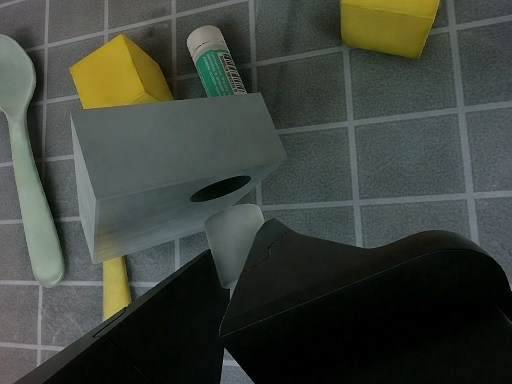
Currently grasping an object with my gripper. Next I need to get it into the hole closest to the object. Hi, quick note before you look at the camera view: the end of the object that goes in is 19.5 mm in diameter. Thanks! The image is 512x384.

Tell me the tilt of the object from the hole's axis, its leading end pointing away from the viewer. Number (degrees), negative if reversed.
10
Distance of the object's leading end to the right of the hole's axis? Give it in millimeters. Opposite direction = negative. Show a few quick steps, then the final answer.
Leading end at [231, 216], hole at [220, 189]
Gap along the axis ≈ 9.0 mm
Pushed straight in, it lands at [222, 192]
Its miss has a component of 0.9 px to the right
Scale that way ≈ 3.06 px/mm
Offset = 0.9 / 3.06 = 0.3 mm
So: 0.3
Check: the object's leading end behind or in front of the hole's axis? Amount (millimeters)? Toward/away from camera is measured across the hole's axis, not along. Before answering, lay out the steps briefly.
Leading end at [231, 216], hole at [220, 189]
Gap along the axis ≈ 9.0 mm
Pushed straight in, it lands at [222, 192]
Its miss has a component of 3.1 px away from the viewer
Scale that way ≈ 0.69 px/mm
Offset = 3.1 / 0.69 = 4.5 mm
So: 4.5 mm behind
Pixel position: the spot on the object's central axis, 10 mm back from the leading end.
[240, 245]
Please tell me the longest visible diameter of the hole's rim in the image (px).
65
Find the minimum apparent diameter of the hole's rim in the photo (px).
15
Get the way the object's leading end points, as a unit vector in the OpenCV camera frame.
[-0.31, -0.88, 0.37]
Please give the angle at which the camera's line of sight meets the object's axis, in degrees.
71
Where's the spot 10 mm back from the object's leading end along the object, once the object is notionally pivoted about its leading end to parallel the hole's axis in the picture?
[242, 245]
